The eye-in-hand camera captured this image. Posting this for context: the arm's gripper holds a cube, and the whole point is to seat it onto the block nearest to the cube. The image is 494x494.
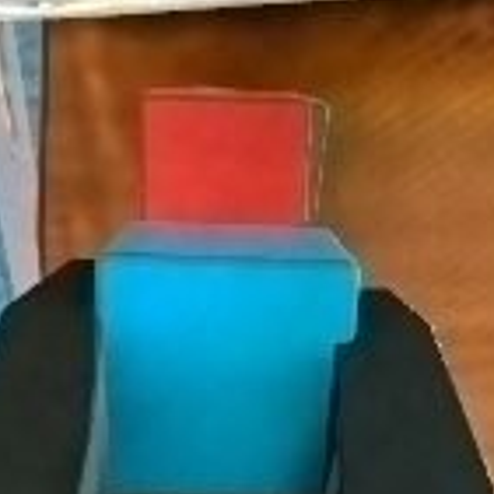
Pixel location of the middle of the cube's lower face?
[225, 324]
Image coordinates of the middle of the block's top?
[223, 269]
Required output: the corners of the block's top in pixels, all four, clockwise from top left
[137, 95], [312, 99], [299, 421], [144, 420]
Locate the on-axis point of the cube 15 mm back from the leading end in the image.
[225, 352]
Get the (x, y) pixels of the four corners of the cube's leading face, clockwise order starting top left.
[123, 220], [332, 227], [319, 421], [124, 416]
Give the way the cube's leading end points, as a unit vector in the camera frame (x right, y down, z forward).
[-0.04, -0.28, 0.96]
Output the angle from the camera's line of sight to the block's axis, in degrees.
13
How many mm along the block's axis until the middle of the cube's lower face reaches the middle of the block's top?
Unclear from nearly end-on: roughly 23 to 40 mm. A look from the side would settle it.
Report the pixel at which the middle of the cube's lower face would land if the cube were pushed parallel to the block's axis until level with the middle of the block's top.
[226, 270]
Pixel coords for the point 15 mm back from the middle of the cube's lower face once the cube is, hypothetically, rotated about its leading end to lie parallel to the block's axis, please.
[225, 358]
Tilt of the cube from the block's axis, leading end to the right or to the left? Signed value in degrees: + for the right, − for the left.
0
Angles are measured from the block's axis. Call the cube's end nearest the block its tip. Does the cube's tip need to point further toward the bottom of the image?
No
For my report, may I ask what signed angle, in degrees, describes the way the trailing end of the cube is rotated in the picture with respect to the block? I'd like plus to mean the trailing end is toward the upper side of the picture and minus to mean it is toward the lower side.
+3°
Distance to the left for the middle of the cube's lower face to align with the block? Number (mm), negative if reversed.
0
